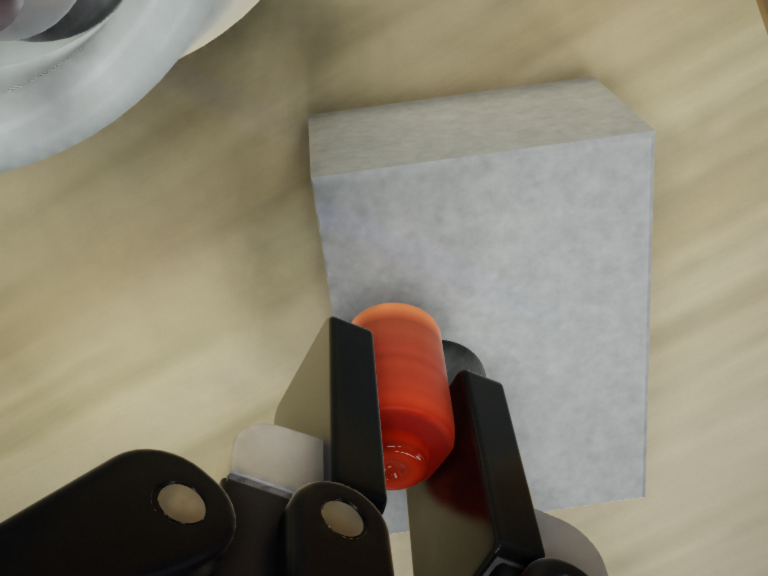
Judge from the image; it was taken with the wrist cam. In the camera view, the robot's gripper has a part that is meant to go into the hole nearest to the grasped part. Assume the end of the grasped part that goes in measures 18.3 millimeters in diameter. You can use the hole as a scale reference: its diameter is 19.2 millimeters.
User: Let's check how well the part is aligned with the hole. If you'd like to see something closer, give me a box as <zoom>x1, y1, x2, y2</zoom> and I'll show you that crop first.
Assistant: <zoom>240, 20, 680, 460</zoom>
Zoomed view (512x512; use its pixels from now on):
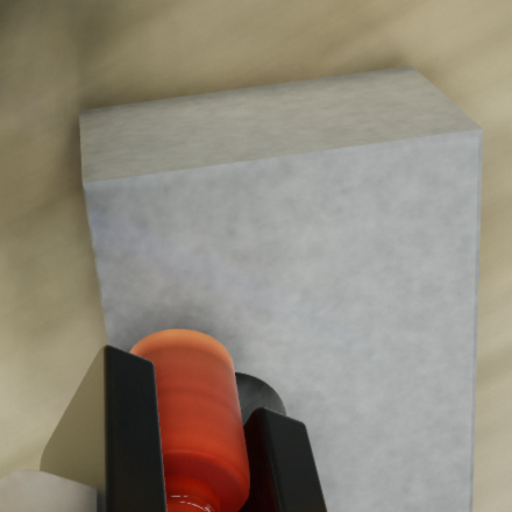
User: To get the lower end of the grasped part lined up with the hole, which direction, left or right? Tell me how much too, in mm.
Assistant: right, 4.7 mm
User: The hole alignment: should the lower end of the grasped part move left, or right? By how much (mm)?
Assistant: right, 4.7 mm
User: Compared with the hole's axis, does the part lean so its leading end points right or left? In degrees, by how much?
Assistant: right, 8 degrees
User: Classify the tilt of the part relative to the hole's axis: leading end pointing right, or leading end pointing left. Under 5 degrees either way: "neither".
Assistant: right
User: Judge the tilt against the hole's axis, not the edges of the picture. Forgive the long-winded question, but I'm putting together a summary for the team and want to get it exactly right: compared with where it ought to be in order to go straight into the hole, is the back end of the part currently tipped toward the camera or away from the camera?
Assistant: Away
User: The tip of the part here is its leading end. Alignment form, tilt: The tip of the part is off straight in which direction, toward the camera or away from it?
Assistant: The tip is off straight by 12° toward the camera.
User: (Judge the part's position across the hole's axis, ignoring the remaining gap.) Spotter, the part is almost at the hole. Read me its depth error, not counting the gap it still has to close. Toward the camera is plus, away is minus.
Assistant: +13.1 mm
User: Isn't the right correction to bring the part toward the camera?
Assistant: No
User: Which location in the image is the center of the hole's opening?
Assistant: (224, 426)
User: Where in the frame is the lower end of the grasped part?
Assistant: (179, 367)
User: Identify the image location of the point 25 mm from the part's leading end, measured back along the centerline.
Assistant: (176, 505)
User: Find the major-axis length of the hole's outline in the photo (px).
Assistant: 127 px
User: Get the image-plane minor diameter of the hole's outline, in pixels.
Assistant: 105 px
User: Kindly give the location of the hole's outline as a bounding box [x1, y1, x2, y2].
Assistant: [161, 372, 287, 478]
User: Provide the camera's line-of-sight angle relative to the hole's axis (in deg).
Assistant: 34 degrees
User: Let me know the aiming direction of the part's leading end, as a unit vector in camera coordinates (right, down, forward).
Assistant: [0.02, -0.65, 0.76]
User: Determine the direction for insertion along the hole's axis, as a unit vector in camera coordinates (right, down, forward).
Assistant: [-0.09, -0.46, 0.88]
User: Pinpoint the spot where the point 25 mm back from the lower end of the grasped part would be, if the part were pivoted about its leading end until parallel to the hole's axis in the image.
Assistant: (198, 470)
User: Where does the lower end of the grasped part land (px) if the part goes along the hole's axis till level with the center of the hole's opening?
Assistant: (177, 360)
